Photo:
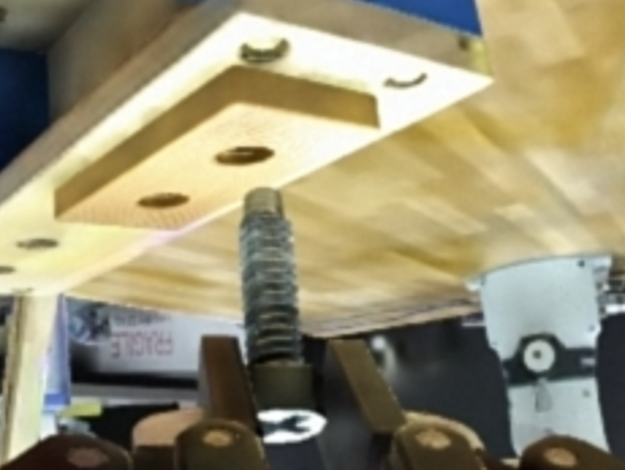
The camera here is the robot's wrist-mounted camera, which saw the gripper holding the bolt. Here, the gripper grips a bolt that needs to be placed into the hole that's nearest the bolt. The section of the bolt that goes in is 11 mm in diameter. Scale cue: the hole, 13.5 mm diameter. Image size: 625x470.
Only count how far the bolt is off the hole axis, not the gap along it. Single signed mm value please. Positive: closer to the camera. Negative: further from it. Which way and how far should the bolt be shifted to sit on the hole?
-10
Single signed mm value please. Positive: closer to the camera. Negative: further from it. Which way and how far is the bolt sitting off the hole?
10
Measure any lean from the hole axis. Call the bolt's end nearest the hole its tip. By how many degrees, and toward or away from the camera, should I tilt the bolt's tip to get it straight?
15.6 degrees, toward the camera.
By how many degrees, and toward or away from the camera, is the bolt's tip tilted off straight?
15.6 degrees, away from the camera.
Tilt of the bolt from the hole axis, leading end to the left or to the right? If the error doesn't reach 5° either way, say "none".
none
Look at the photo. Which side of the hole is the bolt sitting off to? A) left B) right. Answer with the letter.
B
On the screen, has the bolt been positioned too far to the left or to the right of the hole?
It has been positioned too far to the right.
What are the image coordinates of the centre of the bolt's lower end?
(262, 195)
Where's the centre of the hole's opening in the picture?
(245, 156)
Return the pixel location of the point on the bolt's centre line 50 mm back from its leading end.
(278, 422)
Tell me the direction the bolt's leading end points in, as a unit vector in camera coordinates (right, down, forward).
[0.00, -0.90, 0.44]
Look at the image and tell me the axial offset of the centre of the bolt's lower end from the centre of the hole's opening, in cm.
1.2 cm
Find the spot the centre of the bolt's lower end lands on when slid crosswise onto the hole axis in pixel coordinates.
(250, 209)
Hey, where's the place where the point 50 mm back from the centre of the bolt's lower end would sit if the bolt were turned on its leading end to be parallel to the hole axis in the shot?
(283, 434)
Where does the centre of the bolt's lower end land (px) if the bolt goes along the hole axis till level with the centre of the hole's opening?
(256, 140)
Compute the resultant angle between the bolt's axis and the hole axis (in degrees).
15.6°
